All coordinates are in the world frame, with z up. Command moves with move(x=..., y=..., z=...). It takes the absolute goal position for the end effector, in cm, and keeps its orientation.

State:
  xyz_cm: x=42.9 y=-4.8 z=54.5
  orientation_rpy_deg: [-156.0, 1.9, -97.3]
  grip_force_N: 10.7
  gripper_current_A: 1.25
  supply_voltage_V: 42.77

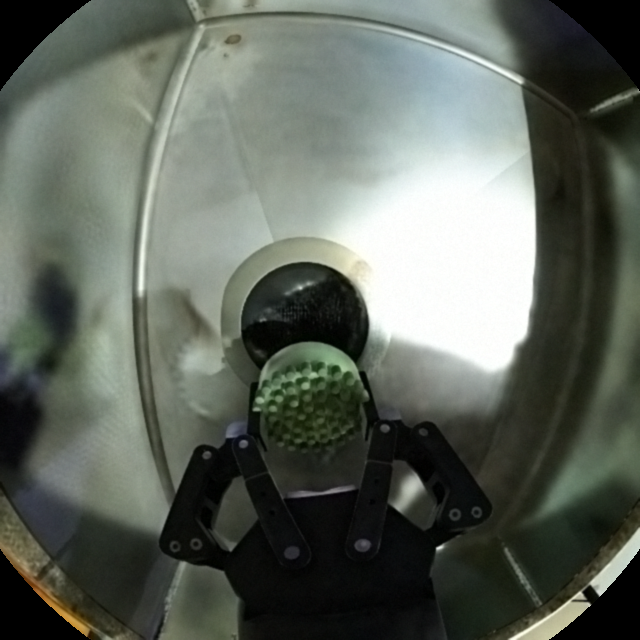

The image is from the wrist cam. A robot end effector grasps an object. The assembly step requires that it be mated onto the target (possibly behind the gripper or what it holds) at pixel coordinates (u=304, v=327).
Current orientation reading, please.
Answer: [-156.0, 1.9, -97.3]
